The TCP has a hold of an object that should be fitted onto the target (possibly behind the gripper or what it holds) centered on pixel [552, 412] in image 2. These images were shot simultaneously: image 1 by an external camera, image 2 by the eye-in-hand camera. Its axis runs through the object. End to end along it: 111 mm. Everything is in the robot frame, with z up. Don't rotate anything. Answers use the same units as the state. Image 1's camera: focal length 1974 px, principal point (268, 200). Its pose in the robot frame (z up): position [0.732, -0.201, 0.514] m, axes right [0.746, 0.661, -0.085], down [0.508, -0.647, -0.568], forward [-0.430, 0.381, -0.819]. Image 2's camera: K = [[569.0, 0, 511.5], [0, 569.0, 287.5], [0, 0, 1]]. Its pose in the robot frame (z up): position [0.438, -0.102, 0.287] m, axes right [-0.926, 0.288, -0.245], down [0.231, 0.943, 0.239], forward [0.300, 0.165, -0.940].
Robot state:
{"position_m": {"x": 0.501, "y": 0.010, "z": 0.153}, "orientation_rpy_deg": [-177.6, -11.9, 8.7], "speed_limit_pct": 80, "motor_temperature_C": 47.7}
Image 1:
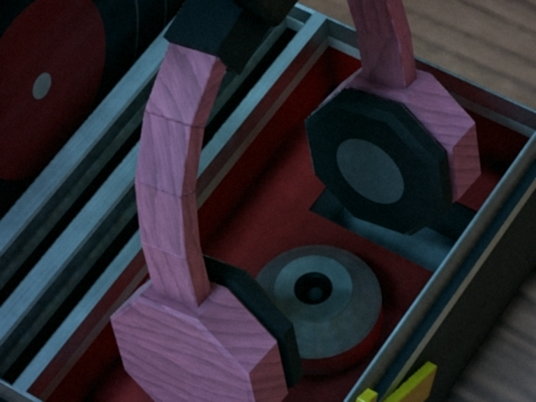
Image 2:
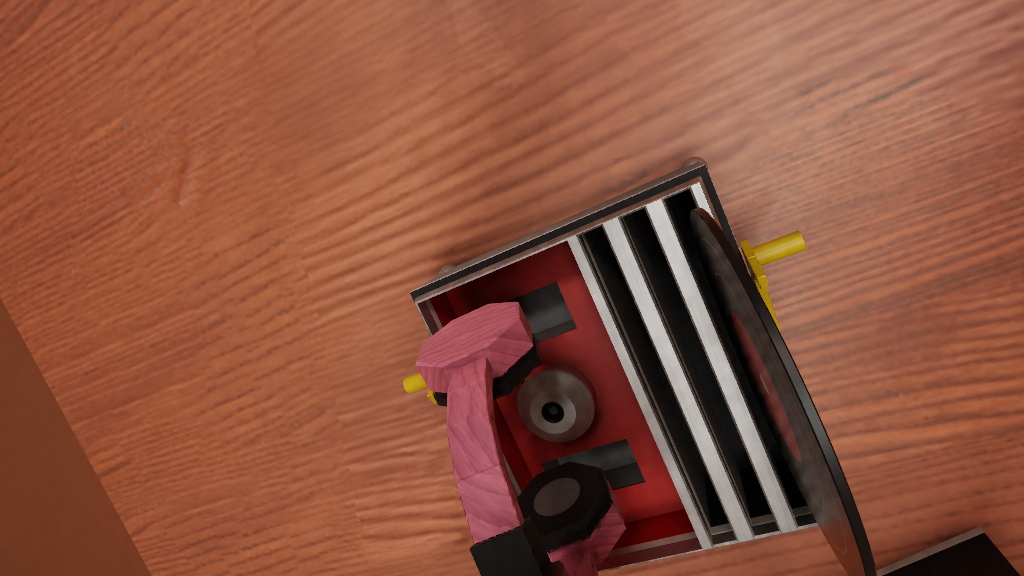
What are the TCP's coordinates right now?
{"x": 0.501, "y": 0.010, "z": 0.153}
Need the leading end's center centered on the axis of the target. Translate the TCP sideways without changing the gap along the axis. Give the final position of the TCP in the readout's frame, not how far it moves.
{"x": 0.492, "y": 0.018, "z": 0.153}
